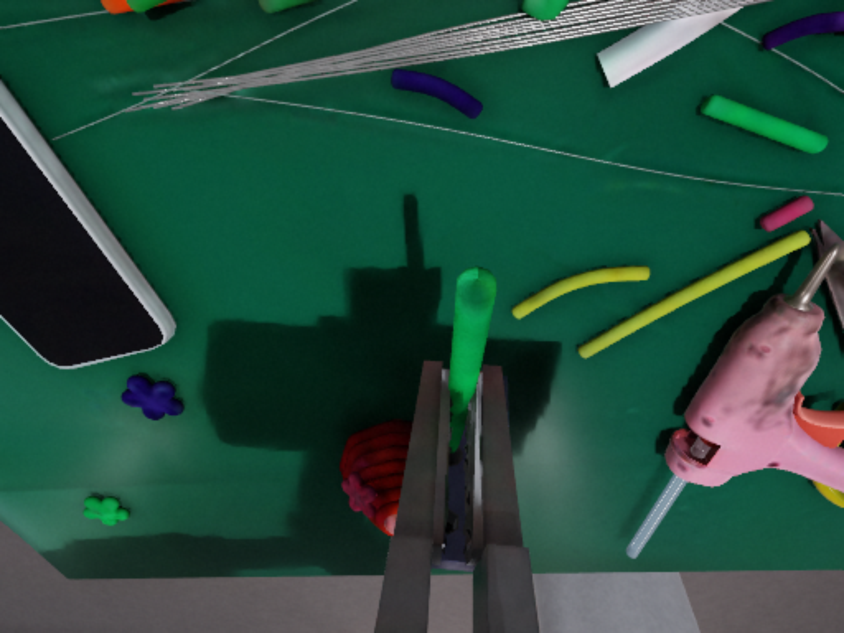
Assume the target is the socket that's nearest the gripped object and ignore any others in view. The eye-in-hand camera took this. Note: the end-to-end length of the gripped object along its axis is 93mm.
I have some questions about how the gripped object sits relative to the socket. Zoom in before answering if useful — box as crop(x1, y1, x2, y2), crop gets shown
crop(350, 380, 520, 550)
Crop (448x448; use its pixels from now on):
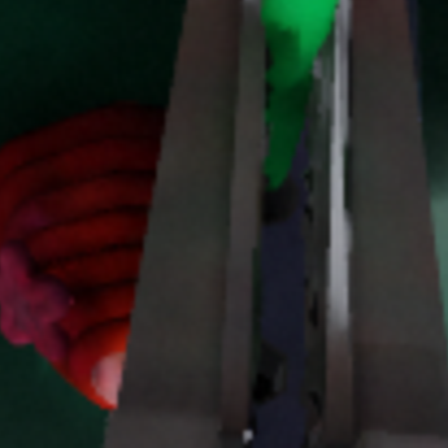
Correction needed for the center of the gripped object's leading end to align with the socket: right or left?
Right
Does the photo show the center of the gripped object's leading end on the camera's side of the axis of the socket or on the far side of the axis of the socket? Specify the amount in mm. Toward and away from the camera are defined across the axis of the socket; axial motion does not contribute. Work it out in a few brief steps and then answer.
Leading end at (261, 170), socket at (267, 195)
Gap along the axis ≈ 29.3 mm
Pushed straight in, it lands at (248, 232)
Its miss has a component of 40.8 px towards the camera
Scale that way ≈ 7.01 px/mm
Offset = 40.8 / 7.01 = 5.8 mm
So: Camera's side, 5.8 mm
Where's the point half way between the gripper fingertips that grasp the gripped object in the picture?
(290, 8)
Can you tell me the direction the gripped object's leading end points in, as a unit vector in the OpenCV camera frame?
[0.00, 0.51, 0.86]
